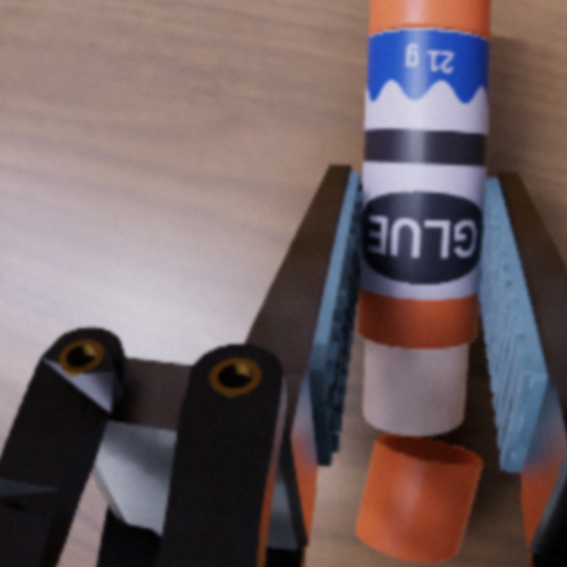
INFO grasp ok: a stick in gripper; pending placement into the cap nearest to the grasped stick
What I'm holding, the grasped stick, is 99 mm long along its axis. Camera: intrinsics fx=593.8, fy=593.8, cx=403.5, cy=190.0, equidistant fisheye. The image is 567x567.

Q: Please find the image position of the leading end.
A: (413, 414)
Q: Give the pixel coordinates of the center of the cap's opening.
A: (429, 449)
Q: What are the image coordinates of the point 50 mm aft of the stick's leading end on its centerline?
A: (423, 195)
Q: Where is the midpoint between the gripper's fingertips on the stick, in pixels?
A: (421, 222)
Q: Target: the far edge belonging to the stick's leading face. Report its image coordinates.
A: (416, 396)
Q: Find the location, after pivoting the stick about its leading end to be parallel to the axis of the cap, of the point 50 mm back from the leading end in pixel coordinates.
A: (460, 204)
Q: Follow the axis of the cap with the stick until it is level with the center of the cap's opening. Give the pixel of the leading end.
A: (405, 448)
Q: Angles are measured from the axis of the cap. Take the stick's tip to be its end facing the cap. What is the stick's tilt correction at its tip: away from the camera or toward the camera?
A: The tip needs 16° toward the camera.
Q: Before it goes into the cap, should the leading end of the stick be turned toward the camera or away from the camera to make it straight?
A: toward
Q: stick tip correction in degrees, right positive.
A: -9
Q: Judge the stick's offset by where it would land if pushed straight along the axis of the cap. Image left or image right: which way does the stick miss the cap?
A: Image left
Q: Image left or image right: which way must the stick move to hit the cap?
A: Image right
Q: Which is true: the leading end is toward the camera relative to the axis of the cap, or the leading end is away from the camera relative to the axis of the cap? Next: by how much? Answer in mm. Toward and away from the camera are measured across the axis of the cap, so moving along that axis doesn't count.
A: Hard to tell from this view: probably between 13.0 mm toward and 1.0 mm toward. I'd look again from closer, or from another side.
